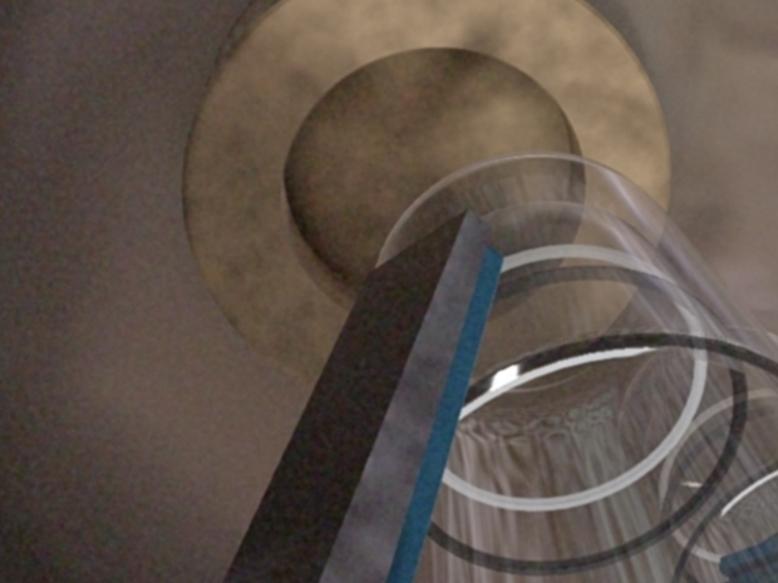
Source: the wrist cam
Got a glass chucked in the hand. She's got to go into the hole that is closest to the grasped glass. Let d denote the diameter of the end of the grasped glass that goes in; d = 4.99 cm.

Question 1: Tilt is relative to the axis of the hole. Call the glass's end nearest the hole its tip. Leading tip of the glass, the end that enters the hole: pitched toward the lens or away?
Toward the lens

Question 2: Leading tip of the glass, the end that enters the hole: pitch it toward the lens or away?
Away

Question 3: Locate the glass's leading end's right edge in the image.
(671, 240)

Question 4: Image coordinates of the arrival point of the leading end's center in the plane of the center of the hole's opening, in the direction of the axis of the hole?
(503, 230)

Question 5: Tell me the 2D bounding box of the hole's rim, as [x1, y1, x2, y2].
[280, 47, 585, 333]

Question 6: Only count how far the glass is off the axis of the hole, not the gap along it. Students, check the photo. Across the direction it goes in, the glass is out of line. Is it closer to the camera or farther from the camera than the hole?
Farther

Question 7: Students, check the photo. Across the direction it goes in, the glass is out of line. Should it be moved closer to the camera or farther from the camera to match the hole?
Closer

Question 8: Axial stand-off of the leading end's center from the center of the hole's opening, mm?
24.6 mm

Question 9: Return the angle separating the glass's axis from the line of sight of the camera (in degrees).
31°

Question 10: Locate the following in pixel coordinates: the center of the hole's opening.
(437, 195)

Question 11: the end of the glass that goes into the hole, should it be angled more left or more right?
left

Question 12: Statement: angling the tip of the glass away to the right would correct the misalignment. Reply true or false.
false

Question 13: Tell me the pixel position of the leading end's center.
(526, 288)

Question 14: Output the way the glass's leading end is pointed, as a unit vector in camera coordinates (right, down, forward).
[-0.21, -0.40, 0.89]
